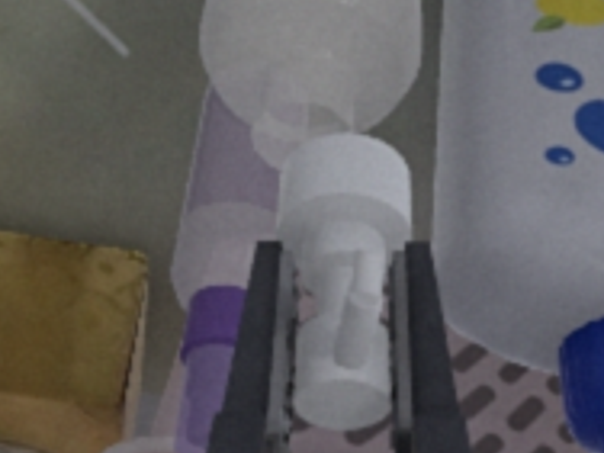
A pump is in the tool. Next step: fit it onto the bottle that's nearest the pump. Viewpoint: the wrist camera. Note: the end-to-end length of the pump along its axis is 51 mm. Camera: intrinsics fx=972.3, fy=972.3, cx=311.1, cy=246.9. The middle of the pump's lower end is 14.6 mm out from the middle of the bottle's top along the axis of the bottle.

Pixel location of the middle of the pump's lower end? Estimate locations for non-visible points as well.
(344, 178)
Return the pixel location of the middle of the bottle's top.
(306, 92)
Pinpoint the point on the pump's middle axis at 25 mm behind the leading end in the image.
(345, 277)
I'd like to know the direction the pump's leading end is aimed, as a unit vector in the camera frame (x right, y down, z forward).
[0.02, -0.74, 0.67]
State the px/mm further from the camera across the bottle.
3.9
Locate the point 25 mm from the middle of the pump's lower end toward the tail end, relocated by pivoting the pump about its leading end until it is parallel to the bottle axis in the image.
(339, 280)
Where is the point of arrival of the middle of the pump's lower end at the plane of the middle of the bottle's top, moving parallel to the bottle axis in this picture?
(347, 126)
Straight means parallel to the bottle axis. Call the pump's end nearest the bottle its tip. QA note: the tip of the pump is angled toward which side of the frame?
Left
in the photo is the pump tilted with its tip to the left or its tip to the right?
left
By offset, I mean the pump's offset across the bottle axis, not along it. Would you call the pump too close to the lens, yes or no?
No
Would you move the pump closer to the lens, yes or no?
Yes
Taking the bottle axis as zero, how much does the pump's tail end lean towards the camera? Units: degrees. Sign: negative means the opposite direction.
2
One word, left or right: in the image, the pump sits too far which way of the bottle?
right
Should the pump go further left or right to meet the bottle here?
left
